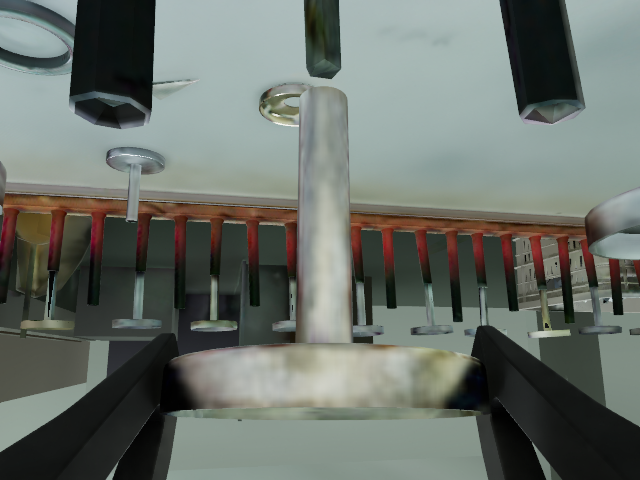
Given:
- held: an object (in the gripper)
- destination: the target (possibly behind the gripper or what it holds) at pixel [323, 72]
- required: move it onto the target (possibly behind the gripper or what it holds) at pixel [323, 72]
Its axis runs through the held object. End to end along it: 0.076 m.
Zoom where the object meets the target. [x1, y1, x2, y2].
[230, 10, 410, 190]
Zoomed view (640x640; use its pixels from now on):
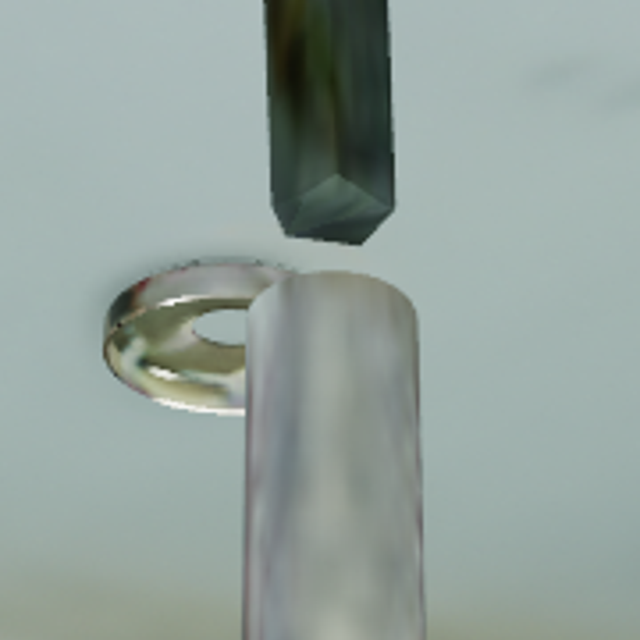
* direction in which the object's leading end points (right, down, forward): [0.00, -0.94, 0.35]
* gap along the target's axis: 7.0 mm
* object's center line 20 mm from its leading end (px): (333, 572)
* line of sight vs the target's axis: 60°

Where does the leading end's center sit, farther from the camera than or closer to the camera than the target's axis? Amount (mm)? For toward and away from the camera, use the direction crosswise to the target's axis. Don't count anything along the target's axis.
farther, 2.1 mm

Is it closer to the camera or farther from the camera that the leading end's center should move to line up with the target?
closer
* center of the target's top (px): (333, 220)
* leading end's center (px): (332, 324)

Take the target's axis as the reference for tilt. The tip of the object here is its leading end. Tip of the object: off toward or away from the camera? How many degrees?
Away, 8°

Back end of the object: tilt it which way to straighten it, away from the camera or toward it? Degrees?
Away from the camera, 8°
